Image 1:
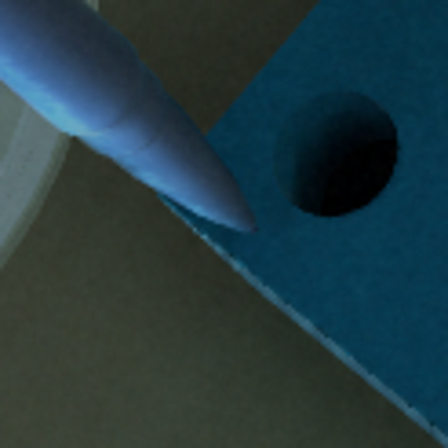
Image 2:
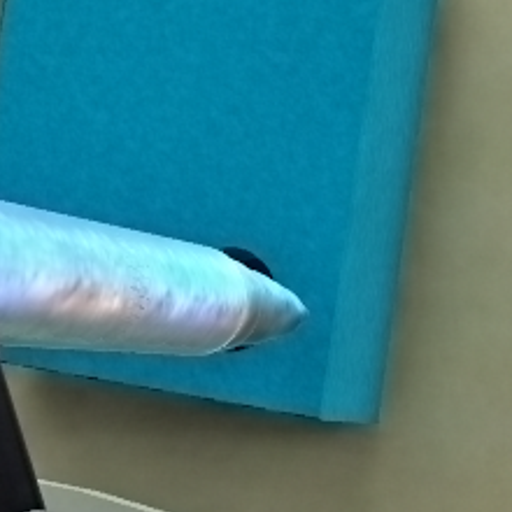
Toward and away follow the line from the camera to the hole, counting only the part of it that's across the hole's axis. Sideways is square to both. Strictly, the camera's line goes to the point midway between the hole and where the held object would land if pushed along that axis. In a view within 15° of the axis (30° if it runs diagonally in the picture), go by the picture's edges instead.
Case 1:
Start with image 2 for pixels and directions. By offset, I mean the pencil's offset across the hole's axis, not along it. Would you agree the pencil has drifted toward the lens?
Yes
